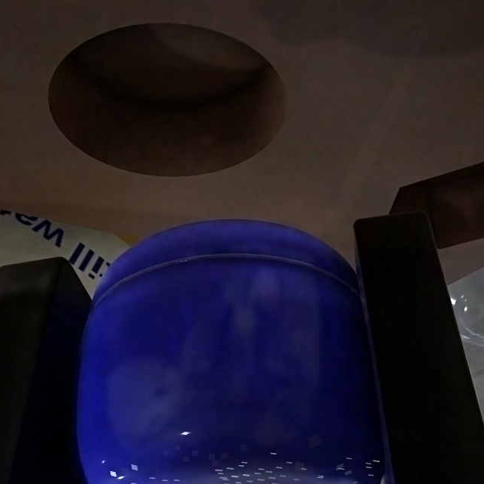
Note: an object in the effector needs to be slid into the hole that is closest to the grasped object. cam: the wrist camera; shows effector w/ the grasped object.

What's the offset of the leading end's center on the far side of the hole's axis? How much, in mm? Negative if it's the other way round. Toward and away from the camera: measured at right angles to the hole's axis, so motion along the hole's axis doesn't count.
-4.4
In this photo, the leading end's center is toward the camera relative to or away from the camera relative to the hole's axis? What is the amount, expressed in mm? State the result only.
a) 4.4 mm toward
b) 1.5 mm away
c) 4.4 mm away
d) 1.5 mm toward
a
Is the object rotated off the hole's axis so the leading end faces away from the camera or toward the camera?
Away
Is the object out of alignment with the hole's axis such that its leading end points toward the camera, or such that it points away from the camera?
Away
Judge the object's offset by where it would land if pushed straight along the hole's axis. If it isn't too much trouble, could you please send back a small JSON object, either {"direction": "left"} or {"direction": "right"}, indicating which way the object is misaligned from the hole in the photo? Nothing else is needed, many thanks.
{"direction": "right"}
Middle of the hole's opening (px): (171, 112)
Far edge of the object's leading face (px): (226, 352)
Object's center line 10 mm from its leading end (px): (230, 376)
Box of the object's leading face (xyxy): [97, 212, 358, 352]
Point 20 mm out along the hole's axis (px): (171, 241)
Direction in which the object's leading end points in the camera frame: [-0.05, -0.81, 0.59]
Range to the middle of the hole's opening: 9.3 cm
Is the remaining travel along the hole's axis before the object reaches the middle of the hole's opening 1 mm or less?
No
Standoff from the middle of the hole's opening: 29.1 mm
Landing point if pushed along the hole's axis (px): (220, 91)
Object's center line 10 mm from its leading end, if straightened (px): (233, 381)
